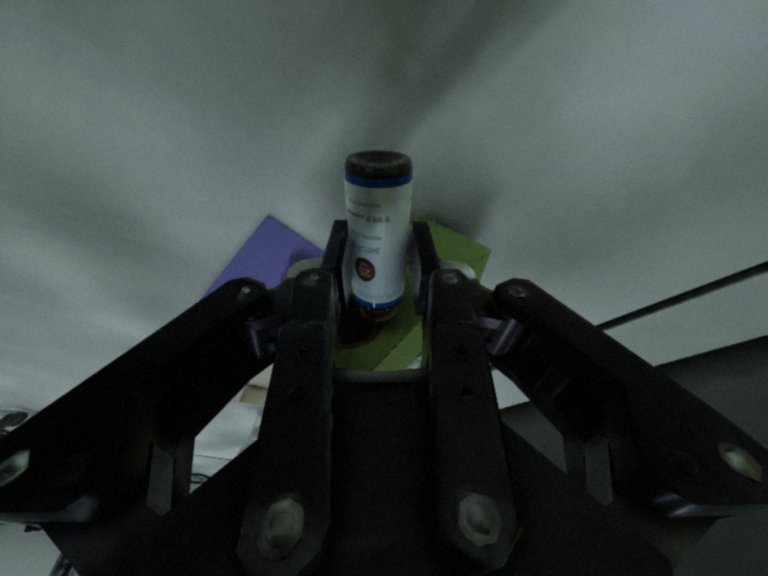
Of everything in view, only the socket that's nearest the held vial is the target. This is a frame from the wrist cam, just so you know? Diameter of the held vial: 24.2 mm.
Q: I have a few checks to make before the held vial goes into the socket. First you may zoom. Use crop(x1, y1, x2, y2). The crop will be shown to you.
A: crop(270, 120, 530, 380)
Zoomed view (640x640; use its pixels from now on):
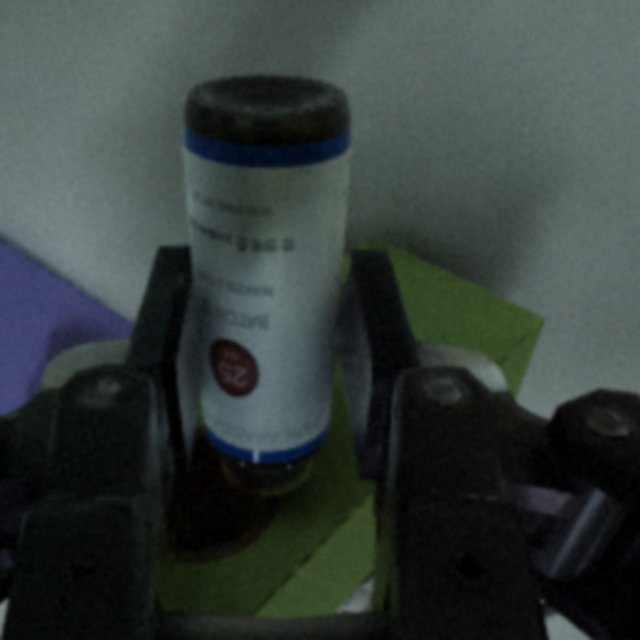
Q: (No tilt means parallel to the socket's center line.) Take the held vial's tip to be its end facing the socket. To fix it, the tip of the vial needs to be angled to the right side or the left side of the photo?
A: It needs to be angled to the right side.
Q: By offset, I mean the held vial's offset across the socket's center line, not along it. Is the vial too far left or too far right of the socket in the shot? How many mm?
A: Right, 14.5 mm
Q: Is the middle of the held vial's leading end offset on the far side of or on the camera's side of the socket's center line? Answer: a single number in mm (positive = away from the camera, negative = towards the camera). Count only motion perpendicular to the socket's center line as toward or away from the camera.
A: 1.5
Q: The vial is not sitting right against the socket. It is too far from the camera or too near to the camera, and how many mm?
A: Too far from the camera, by 1.5 mm.
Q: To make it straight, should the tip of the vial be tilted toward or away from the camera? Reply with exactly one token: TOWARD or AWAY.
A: AWAY
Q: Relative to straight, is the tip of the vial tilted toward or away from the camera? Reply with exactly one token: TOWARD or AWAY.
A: TOWARD
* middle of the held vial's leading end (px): (266, 462)
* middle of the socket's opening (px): (197, 489)
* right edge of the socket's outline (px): (267, 482)
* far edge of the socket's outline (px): (195, 436)
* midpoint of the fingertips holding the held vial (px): (267, 293)
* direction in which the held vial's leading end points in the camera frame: [-0.01, 0.78, 0.63]
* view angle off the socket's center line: 36°
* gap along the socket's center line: 4.7 mm
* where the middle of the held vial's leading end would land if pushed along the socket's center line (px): (267, 476)
